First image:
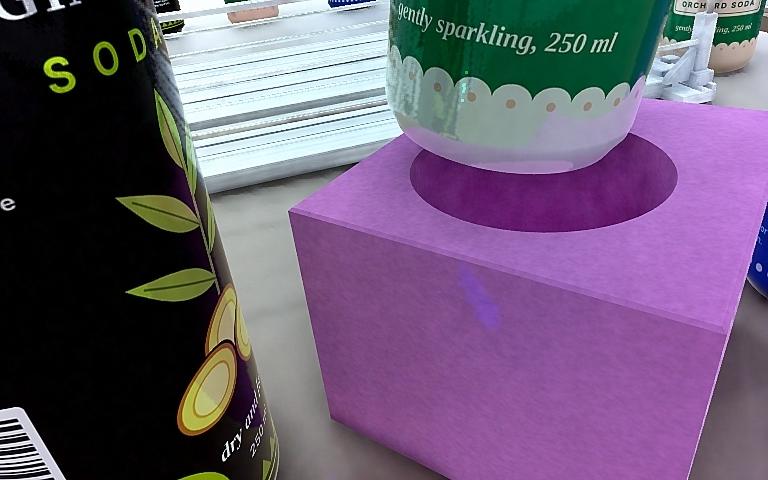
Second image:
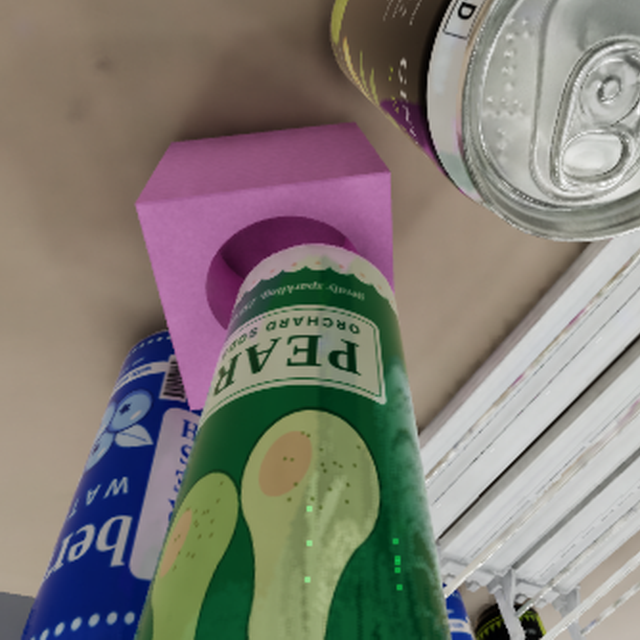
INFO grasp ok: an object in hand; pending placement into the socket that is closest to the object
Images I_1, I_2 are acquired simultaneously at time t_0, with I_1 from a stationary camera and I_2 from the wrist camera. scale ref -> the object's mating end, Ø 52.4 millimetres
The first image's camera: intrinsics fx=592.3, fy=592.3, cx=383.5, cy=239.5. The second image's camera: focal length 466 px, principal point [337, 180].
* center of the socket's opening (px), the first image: [536, 165]
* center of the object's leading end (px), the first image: [501, 125]
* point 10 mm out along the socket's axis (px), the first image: [538, 121]
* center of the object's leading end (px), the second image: [317, 300]
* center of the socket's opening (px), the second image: [287, 286]
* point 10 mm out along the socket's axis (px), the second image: [288, 304]
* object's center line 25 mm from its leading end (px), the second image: [313, 357]
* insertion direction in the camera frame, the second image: [-0.15, -0.37, 0.92]
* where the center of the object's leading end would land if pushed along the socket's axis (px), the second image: [315, 288]
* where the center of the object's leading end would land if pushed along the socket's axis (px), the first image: [501, 153]

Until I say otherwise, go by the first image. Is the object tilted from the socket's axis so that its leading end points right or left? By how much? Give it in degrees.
9° left

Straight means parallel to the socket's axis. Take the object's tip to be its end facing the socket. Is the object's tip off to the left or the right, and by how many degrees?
The left, 9°

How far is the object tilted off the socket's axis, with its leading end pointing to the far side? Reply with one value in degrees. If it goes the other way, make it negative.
1

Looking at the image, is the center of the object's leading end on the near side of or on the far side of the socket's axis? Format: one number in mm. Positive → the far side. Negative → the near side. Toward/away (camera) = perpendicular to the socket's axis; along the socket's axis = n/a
6.0

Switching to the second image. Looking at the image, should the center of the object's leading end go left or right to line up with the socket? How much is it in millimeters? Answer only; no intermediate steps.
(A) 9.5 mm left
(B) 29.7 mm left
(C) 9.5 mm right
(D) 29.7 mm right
A

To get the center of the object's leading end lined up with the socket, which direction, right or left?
left

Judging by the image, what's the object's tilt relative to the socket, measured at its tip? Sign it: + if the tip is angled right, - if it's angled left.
9°

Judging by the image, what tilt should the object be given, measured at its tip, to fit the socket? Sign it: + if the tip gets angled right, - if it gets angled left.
-9°

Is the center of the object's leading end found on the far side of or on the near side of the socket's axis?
far side
